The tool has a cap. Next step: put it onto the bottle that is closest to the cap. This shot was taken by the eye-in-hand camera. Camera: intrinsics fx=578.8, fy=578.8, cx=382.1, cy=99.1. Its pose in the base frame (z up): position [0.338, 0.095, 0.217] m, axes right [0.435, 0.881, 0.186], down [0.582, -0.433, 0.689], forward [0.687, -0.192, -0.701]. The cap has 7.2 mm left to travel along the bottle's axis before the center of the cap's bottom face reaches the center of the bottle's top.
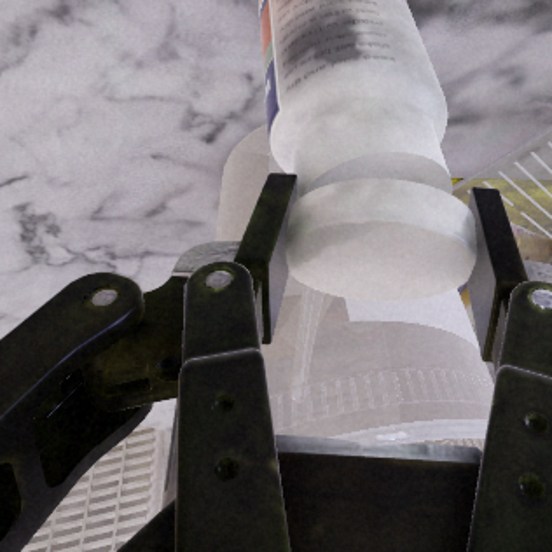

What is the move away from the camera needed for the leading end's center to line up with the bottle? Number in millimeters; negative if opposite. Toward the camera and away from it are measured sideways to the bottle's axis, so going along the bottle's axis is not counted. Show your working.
Leading end at [381, 226], bottle at [376, 204]
Gap along the axis ≈ 7.2 mm
Pushed straight on, it lands at [375, 203]
Its miss has a component of 1.2 px nearer to the camera
Scale that way ≈ 2.23 px/mm
Offset = 1.2 / 2.23 = 0.5 mm
Answer: +0.5
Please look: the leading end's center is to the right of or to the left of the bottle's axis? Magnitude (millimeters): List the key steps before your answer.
Leading end at [381, 226], bottle at [376, 204]
Gap along the axis ≈ 7.2 mm
Pushed straight on, it lands at [375, 203]
Its miss has a component of 0.0 px to the left
Scale that way ≈ 3.87 px/mm
Offset = 0.0 / 3.87 = 0.0 mm
Answer: 0.0 mm
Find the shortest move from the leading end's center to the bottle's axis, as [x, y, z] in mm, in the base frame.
[0.5, -0.2, 0.0]
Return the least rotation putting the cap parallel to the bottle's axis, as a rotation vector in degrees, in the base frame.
[-14, 0, 0]
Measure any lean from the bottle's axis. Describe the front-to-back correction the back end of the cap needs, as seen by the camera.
Leaning toward the camera
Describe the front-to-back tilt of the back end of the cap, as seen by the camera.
Leaning away from the camera
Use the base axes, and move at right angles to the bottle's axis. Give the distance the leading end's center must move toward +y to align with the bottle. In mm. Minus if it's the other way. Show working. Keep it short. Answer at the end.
Move to the right ≈ 0.0 mm, along [0.33, 0.94, 0.00]
Move further from the camera ≈ 0.6 mm, along [0.94, -0.33, 0.00]
y: 0.0 × 0.94 + 0.6 × -0.33 = -0.2 mm
Answer: -0.2
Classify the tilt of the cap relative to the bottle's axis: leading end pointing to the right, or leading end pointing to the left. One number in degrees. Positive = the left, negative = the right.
-13
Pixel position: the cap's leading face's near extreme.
[368, 177]
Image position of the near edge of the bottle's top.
[365, 154]
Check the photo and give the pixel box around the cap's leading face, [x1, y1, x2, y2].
[287, 177, 475, 265]
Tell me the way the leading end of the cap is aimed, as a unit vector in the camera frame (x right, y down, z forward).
[0.03, -0.77, 0.63]
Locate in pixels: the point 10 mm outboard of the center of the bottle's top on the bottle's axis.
[383, 237]
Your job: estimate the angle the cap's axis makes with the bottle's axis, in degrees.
14°
